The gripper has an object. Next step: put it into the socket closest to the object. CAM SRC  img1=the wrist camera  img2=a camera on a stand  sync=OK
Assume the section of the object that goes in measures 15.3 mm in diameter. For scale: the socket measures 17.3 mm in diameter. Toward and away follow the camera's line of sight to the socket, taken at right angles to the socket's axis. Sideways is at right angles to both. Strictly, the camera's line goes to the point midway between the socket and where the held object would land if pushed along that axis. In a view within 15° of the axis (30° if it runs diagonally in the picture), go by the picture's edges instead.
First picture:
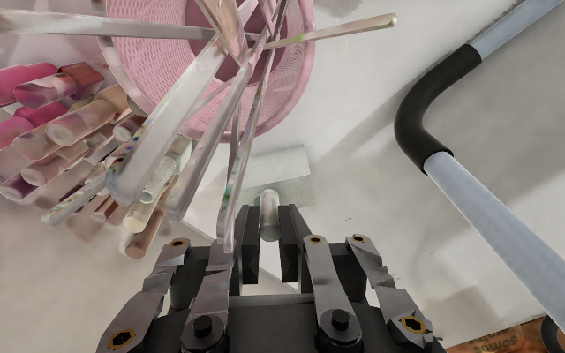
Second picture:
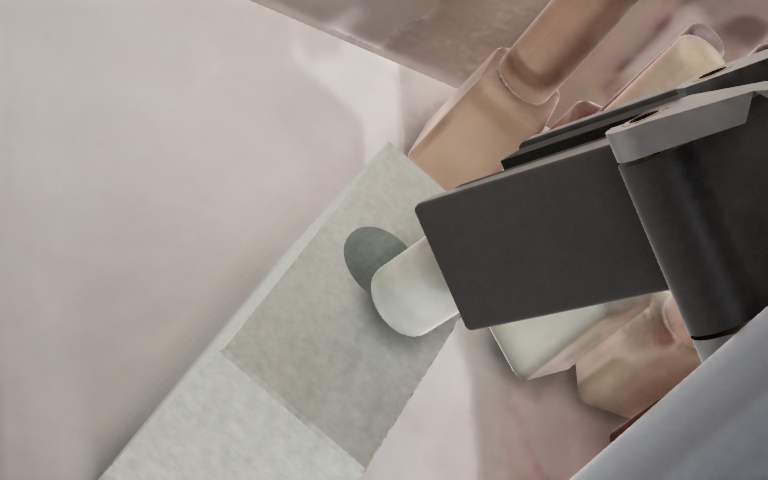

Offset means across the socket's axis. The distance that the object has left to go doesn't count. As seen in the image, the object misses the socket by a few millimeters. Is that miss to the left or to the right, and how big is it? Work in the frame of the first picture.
To the right, 4.2 mm
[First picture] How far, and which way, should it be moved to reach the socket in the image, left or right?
4.2 mm left
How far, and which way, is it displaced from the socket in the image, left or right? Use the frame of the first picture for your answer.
4.2 mm right
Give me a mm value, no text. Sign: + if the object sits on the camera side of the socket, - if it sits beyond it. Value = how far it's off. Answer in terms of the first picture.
8.3
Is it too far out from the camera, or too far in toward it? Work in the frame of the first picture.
Too far in toward the camera, 8.3 mm.
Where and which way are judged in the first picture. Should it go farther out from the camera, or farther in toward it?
Farther out from the camera, 8.3 mm.
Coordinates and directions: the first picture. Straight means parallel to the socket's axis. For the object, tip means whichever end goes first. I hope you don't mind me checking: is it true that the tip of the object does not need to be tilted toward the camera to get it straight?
No
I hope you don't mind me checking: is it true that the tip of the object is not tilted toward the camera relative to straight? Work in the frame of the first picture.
Yes
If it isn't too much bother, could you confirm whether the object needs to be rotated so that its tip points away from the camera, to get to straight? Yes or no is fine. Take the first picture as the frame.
No
